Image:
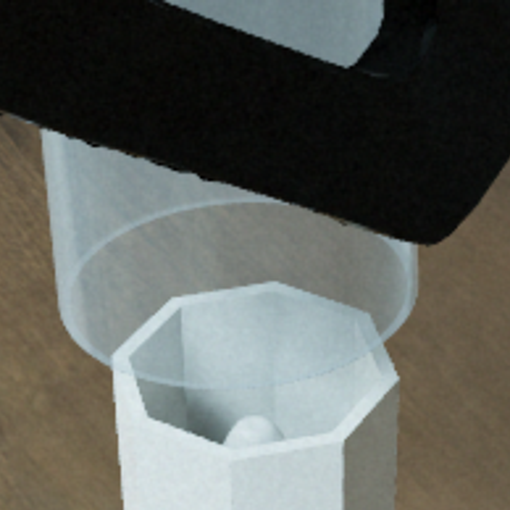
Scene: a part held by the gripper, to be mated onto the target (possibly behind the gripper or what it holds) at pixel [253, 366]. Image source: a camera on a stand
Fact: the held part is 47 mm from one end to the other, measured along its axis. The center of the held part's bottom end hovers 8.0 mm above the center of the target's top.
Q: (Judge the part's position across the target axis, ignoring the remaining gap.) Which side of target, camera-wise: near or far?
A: Far.

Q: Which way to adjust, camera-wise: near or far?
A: Near.

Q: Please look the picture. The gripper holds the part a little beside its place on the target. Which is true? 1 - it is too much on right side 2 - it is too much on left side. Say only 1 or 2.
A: 2

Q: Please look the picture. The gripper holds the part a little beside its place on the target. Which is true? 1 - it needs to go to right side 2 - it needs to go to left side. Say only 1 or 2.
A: 1

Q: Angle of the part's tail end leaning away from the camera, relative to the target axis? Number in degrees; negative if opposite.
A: 4

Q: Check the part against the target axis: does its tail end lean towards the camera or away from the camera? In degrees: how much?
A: away, 4 degrees

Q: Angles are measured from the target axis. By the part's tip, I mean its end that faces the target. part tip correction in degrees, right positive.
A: -2

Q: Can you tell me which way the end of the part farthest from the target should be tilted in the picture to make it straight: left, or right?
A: Right
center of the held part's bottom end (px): [237, 288]
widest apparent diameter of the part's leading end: 360 px
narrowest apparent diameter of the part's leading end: 191 px
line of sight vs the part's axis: 58 degrees
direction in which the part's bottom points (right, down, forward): [0.07, 0.77, 0.63]
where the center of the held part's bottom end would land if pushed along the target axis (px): [240, 360]
